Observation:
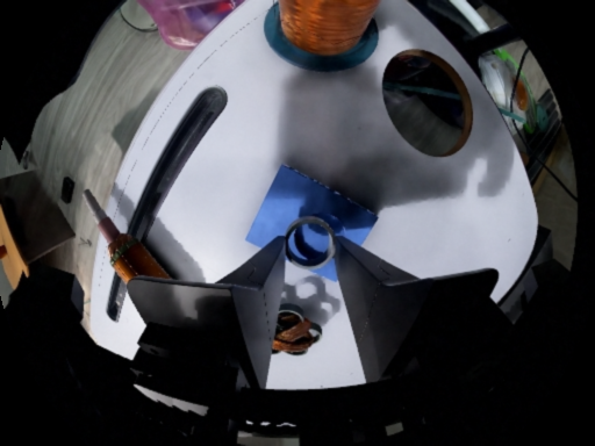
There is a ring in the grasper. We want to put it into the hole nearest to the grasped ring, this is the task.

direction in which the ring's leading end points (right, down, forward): [-0.02, -0.20, 0.98]
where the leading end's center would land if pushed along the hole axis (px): [308, 235]
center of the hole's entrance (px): [320, 238]
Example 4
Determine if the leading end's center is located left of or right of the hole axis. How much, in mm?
left, 6.7 mm
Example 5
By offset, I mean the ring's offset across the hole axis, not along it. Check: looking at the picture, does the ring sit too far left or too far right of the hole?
Too far left
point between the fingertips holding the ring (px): [306, 245]
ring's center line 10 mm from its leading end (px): [310, 245]
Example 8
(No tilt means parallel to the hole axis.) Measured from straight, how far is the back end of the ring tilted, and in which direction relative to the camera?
6°, toward the camera
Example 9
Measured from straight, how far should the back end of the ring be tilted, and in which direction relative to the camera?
6°, away from the camera
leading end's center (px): [308, 240]
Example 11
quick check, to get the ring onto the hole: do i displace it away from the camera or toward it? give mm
away from the camera, 3.6 mm
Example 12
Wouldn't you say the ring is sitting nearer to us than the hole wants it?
Yes
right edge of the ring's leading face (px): [332, 235]
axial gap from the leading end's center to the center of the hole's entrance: 7.8 mm
